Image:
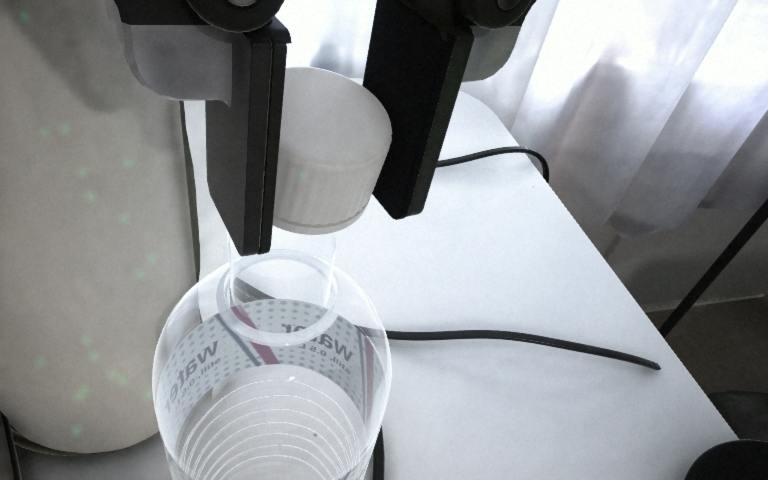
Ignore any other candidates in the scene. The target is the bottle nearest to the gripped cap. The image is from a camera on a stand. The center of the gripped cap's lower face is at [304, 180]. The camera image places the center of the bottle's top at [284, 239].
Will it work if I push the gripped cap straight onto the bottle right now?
Not yet. Swing the gripped cap's top 6° to the left and 10° away from the viewer, pivoting on its lower end. Move the gripped cap 3.4 mm to the left and 5.3 mm toward the viewer. Then slide it straight on.
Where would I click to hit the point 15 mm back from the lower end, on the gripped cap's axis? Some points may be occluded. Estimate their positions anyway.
[318, 124]
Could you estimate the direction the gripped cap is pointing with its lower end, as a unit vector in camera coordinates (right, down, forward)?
[-0.28, 0.59, 0.76]
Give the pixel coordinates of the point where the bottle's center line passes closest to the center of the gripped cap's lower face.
[286, 195]
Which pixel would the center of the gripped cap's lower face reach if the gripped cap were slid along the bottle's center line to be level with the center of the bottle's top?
[301, 224]
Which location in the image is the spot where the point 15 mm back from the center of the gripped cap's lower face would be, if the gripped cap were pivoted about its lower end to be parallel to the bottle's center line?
[309, 115]
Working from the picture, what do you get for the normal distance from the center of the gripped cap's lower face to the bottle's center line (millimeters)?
6.3 mm
